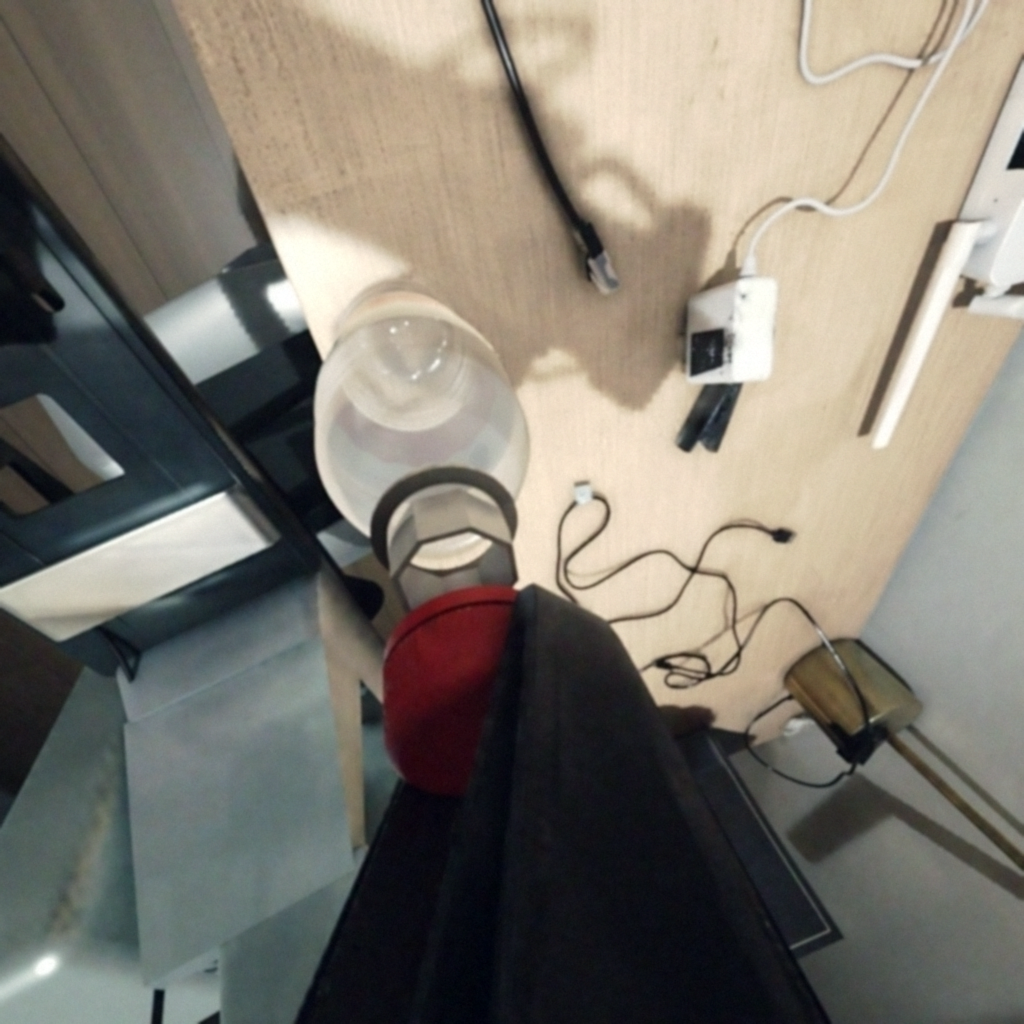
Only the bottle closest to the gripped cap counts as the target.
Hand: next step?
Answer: Swing the gripped cap's back end 2 deg to the right and 2 deg away from the viewer, pivoting on its leading end. Move the gripped cap 3.9 mm toward the viewer. Then slide it straight on.
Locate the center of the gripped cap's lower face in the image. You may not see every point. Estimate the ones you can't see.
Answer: [475, 652]
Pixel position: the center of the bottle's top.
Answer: [458, 579]
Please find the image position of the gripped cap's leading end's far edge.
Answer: [487, 702]
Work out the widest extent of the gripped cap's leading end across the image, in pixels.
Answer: 179 px
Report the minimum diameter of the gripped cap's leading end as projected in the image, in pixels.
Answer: 117 px
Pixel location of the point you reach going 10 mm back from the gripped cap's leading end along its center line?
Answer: [485, 703]
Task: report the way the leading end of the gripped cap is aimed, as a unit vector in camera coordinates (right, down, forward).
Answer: [-0.22, -0.53, 0.82]
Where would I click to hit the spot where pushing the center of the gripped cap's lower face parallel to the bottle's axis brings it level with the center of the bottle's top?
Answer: [461, 593]
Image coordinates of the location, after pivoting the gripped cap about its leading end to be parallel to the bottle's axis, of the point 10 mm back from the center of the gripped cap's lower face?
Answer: [488, 703]
